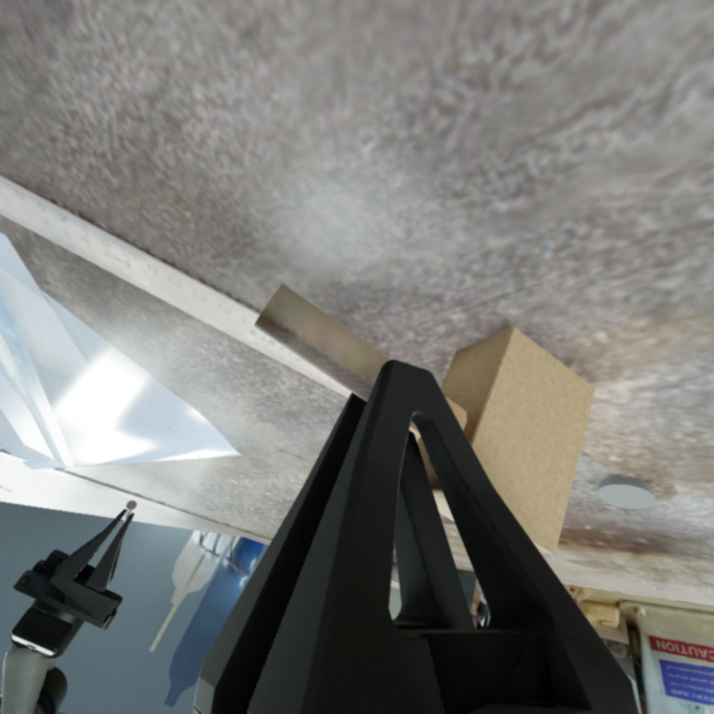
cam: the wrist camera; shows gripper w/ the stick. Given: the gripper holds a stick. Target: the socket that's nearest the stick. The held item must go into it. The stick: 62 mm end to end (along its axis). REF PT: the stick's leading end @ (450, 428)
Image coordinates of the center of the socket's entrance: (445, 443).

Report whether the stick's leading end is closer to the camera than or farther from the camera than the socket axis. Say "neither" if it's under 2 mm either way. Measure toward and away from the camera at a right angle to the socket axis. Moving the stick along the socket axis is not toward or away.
Closer
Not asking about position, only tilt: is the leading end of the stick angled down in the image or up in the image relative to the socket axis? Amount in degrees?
0 degrees
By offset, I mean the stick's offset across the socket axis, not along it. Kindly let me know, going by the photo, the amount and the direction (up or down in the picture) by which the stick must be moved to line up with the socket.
Down, 4 mm
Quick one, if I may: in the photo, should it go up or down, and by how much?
Down, 4 mm
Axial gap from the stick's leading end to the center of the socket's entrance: 5 mm
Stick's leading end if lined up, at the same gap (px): (433, 435)
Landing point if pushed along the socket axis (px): (463, 437)
